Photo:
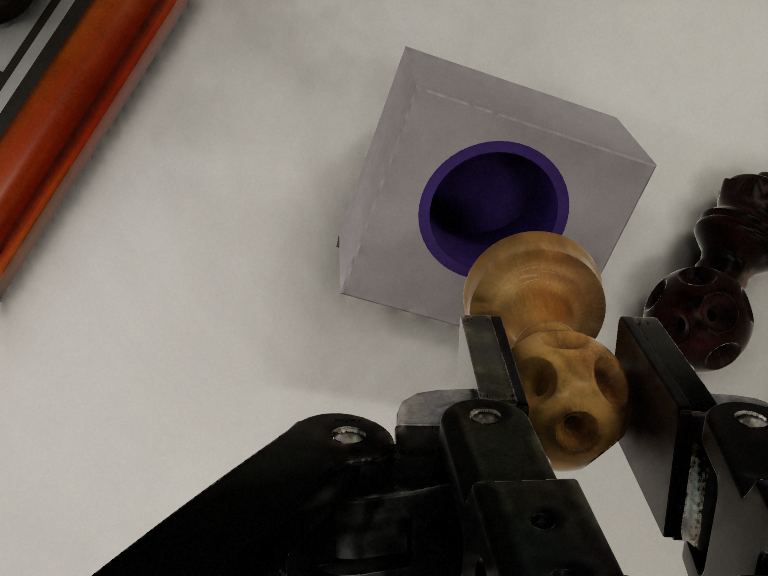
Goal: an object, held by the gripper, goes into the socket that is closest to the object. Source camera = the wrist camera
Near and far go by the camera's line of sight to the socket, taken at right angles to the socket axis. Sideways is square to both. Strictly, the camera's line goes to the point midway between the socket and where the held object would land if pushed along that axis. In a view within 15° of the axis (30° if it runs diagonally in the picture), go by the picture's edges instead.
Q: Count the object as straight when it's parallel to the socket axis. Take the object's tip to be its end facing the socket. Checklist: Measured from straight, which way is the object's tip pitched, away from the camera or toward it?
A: The tip is pitched 5° away from the camera.
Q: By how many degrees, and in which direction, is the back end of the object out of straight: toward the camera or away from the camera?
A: 5°, toward the camera
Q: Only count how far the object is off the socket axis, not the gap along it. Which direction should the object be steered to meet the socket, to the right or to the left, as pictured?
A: It should be steered to the left.
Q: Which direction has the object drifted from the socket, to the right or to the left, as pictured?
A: It has drifted to the right.
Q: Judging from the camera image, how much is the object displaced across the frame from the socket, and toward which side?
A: 1.6 mm toward the right
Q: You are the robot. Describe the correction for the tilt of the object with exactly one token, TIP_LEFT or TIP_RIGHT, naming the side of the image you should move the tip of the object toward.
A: TIP_LEFT
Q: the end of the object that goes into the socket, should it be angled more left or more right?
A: left
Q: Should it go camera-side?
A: Yes.
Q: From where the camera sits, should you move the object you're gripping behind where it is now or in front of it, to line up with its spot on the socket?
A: In front
